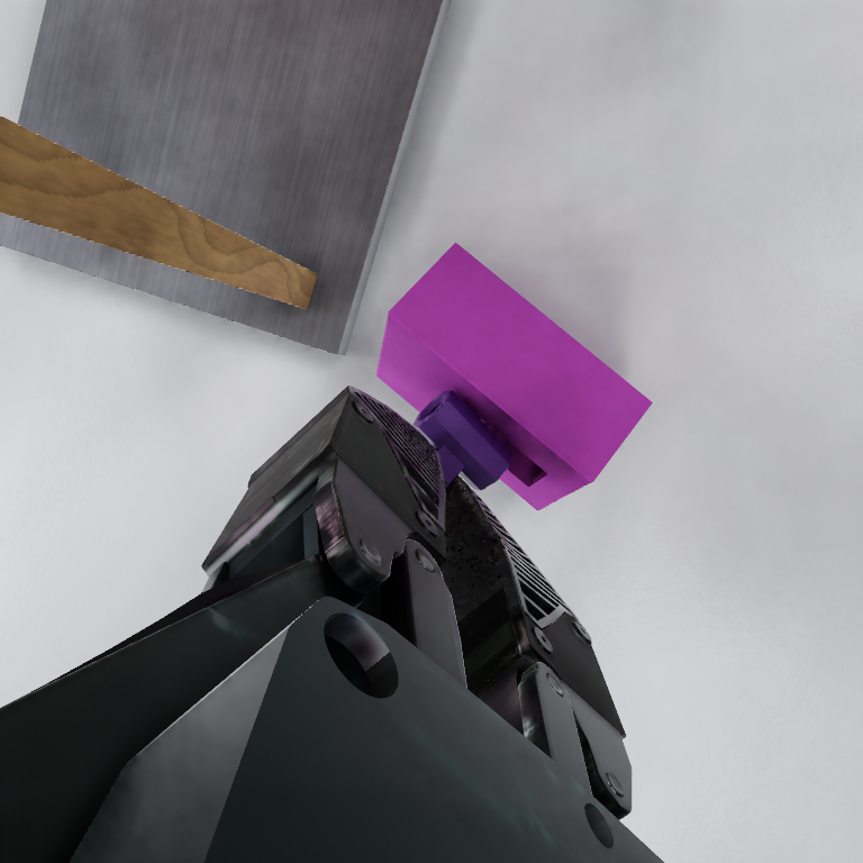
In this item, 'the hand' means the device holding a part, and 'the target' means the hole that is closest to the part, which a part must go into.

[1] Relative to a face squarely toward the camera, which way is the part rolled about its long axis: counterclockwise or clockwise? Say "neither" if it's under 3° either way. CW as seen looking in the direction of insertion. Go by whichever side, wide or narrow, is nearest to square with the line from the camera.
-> clockwise

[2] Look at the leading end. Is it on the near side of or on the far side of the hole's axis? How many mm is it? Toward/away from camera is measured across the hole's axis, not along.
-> 8 mm to the near side

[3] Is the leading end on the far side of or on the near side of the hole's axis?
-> near side

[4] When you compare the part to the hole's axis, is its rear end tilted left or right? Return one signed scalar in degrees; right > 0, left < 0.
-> -2

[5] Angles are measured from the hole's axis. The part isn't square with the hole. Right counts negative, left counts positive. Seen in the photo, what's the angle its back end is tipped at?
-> 2°

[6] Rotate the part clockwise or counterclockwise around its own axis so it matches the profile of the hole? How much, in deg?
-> 18° counterclockwise
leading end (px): (479, 422)
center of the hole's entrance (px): (496, 446)
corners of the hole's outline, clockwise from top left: (462, 402), (548, 474), (528, 487), (450, 421)
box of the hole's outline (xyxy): [450, 402, 548, 487]
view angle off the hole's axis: 70°

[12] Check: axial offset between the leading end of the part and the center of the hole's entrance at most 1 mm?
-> yes
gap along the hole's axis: 1 mm
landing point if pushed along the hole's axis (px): (481, 420)
